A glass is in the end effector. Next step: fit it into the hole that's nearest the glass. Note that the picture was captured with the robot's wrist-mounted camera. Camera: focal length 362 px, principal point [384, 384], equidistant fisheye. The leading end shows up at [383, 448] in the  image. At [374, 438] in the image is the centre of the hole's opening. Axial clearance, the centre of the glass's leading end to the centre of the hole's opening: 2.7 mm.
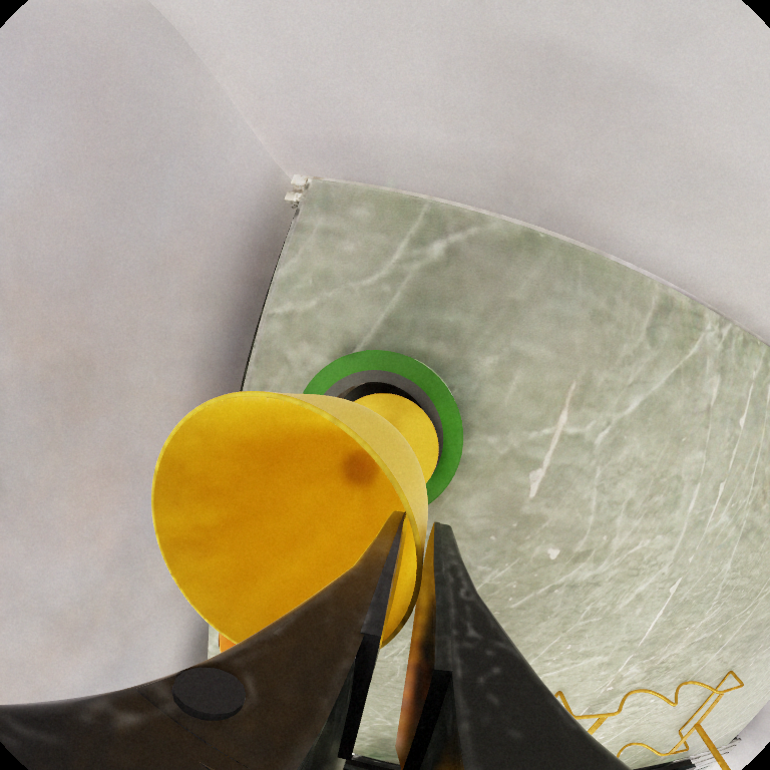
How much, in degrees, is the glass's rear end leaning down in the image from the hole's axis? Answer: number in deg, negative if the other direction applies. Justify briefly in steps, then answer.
Leading end at [383, 448]
50 mm back along its center line: [365, 463]
If it were straight, that would be at [369, 467]
The difference has a component of 4.3 px up in the image
At about 1.72 px/mm, that's 4.3 / 1.72 = 2.5 mm
Its rear end leans asin(2.5 / 50) = 3° that way, so its leading end points down in the image
Final answer: -3
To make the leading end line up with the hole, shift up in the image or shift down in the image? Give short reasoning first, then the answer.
Leading end at [383, 448], hole at [374, 438]
Gap along the axis ≈ 2.7 mm
Pushed straight in, it lands at [384, 447]
Its miss has a component of 8.4 px down in the image
Scale that way ≈ 1.4 px/mm
Offset = 8.4 / 1.4 = 6.0 mm
Final answer: Up
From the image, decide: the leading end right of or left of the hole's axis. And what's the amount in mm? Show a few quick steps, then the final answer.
Leading end at [383, 448], hole at [374, 438]
Gap along the axis ≈ 2.7 mm
Pushed straight in, it lands at [384, 447]
Its miss has a component of 9.5 px right
Scale that way ≈ 1.42 px/mm
Offset = 9.5 / 1.42 = 6.7 mm
Final answer: Right, 6.7 mm
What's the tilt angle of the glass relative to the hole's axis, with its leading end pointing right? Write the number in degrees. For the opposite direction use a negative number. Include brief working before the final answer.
Leading end at [383, 448]
50 mm back along its center line: [365, 463]
If it were straight, that would be at [369, 467]
The difference has a component of 3.6 px left
At about 1.77 px/mm, that's 3.6 / 1.77 = 2.0 mm
Its rear end leans asin(2.0 / 50) = 2° that way, so its leading end points right
Final answer: 2
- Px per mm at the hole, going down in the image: 1.4
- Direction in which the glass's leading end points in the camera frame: [0.19, 0.00, 0.98]
